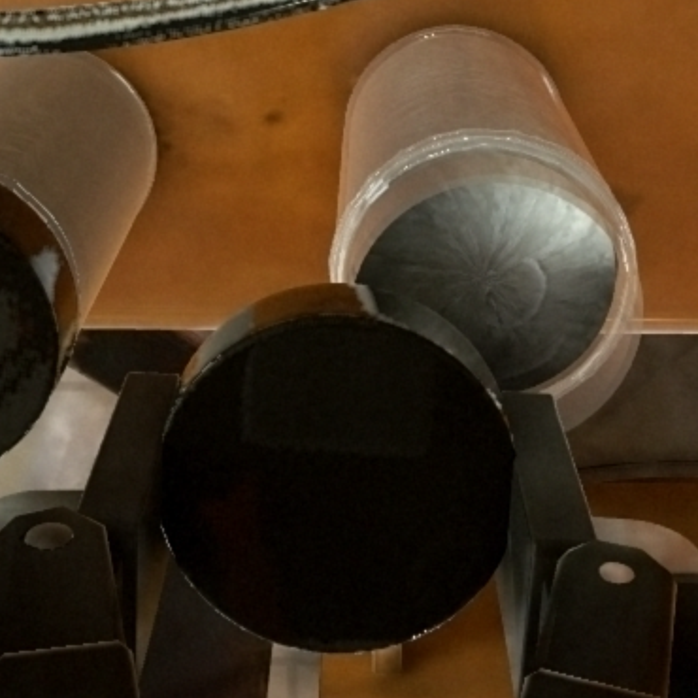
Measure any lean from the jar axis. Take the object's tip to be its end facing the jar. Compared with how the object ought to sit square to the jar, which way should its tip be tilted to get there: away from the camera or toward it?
Toward it
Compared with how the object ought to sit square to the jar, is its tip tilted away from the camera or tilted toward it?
Away from the camera
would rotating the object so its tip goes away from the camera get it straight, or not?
no
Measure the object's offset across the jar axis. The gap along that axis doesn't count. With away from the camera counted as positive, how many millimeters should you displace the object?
-12 mm
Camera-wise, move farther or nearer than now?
Nearer
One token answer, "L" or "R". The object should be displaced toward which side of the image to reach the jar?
R
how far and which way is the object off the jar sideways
21 mm left
